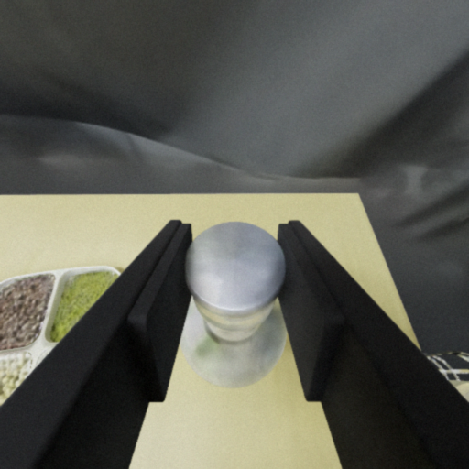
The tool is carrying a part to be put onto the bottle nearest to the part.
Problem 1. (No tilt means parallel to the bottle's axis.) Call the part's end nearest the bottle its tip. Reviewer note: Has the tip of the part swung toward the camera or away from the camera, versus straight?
The tip has swung 4° toward the camera.
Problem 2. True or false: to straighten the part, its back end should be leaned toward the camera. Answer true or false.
true
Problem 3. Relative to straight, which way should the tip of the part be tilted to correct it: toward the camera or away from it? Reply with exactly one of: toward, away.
away
